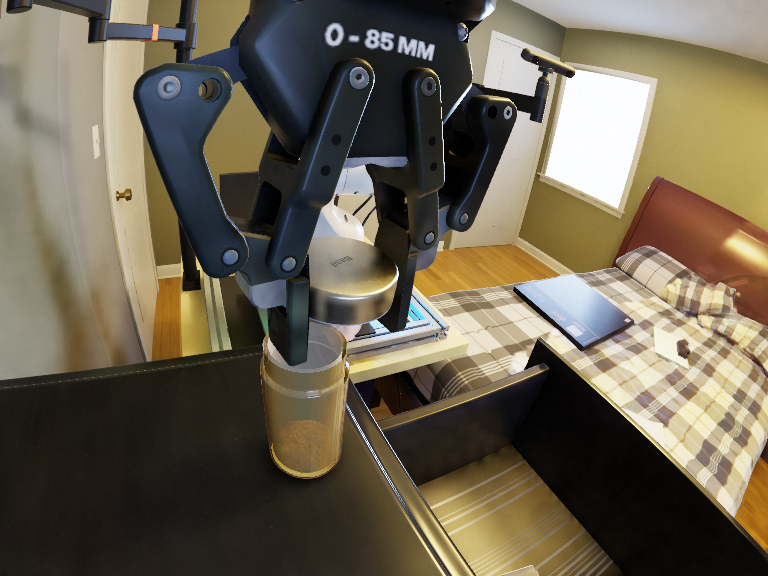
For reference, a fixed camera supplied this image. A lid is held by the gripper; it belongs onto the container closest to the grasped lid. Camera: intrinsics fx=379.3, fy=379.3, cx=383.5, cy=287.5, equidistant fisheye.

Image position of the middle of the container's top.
(304, 362)
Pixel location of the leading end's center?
(337, 290)
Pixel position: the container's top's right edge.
(348, 364)
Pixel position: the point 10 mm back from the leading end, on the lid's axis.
(340, 268)
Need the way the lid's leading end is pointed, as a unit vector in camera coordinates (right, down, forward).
[-0.18, 0.82, 0.54]
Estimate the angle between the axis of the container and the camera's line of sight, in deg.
48 deg
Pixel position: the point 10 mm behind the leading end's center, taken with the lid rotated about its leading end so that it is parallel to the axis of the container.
(339, 267)
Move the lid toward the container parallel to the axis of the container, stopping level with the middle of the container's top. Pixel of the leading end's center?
(331, 373)
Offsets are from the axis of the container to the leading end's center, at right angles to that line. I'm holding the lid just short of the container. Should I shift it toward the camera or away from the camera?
I should shift it away from the camera.
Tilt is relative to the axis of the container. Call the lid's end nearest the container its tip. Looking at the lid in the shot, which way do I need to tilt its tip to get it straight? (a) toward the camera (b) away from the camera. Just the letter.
a
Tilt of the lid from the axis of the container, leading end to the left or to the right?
Left
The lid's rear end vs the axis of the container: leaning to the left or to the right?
Right
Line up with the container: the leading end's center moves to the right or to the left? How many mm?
Left, 13 mm
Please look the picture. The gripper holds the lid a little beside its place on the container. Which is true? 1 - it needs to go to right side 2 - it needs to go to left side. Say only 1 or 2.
2
